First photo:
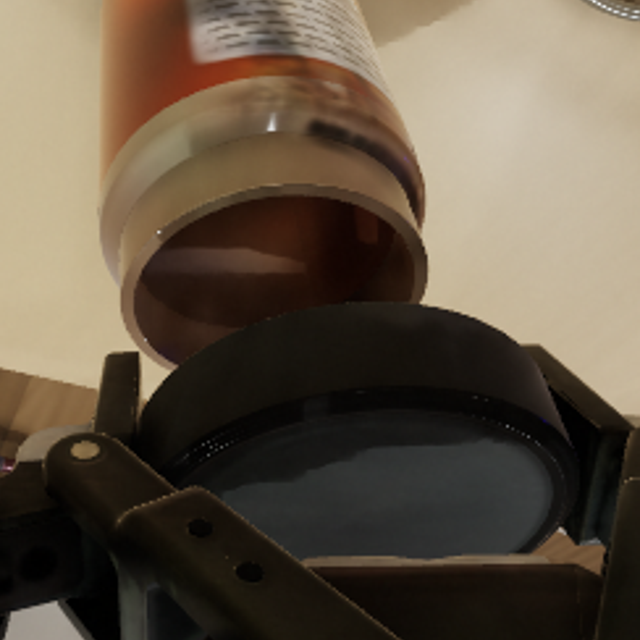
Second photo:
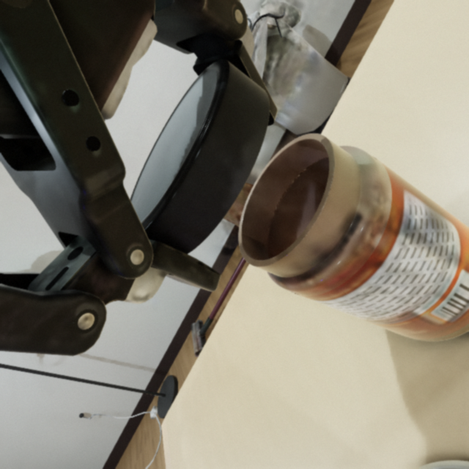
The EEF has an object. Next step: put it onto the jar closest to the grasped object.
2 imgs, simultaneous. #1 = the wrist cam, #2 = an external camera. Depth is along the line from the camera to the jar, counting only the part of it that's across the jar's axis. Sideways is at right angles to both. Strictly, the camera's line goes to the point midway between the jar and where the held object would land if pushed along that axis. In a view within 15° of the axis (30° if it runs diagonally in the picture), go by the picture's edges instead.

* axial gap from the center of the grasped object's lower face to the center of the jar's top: 37 mm
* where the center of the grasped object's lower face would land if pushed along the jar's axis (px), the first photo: [303, 292]
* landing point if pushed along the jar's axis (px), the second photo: [278, 210]
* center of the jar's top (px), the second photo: [278, 198]
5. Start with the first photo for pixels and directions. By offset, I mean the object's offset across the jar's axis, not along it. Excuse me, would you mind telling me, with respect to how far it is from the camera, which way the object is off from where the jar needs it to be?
Too near the camera
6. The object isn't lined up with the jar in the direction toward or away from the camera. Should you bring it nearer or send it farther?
Farther
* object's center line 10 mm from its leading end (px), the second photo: [185, 160]
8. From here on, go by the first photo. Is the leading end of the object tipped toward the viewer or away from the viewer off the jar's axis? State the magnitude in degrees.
away, 4°
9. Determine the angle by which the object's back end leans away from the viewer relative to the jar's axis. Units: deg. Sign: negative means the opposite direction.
-4
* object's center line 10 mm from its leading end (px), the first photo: [344, 489]
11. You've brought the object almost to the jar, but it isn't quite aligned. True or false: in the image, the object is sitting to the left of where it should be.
False
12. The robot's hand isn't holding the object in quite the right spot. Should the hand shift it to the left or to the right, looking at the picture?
It should shift it to the left.
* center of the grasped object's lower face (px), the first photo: [335, 442]
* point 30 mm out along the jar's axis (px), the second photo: [223, 168]
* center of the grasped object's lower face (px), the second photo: [206, 172]
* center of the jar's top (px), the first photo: [273, 301]
